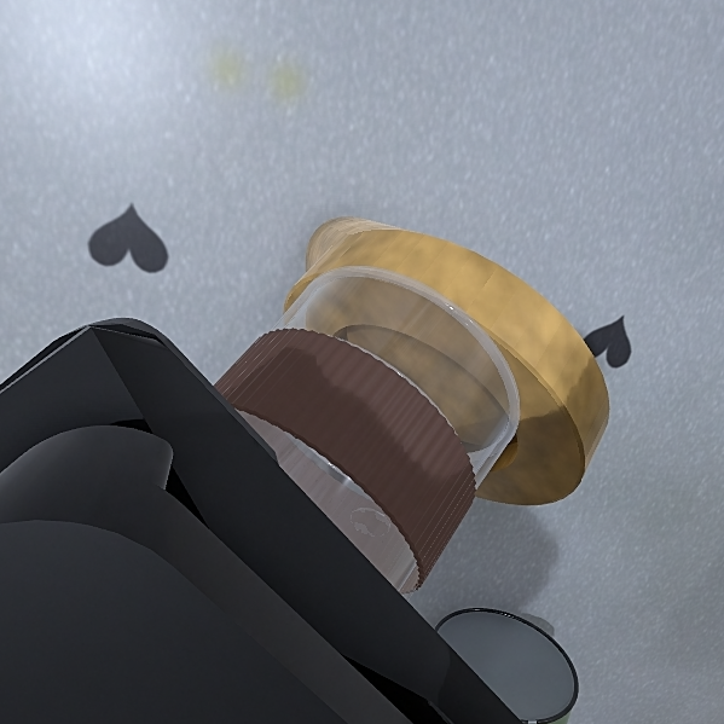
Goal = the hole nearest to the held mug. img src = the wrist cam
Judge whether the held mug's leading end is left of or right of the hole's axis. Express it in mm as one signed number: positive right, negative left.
-9.7
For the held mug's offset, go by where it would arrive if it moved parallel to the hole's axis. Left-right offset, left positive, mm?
9.7 mm
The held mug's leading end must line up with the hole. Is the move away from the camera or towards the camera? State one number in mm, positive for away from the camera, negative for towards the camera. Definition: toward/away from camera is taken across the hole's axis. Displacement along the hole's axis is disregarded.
+27.3
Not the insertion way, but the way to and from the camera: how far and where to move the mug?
27.3 mm farther from the camera
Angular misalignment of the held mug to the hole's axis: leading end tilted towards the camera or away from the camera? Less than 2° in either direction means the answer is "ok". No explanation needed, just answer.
away
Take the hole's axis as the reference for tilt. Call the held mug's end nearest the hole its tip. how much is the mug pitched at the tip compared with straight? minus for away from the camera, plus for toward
-7°
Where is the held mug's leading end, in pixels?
(400, 371)
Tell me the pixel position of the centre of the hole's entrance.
(415, 404)
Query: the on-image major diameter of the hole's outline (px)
219 px
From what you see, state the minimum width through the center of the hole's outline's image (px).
97 px
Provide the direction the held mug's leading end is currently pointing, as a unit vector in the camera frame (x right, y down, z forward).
[0.54, -0.66, 0.53]
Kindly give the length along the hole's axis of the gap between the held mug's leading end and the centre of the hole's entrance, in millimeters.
7.5 mm
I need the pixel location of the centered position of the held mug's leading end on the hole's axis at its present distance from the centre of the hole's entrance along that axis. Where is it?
(404, 420)
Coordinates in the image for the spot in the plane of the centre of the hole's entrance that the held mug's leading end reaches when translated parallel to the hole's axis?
(414, 353)
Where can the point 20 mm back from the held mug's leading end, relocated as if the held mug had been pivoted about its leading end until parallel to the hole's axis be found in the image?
(363, 423)
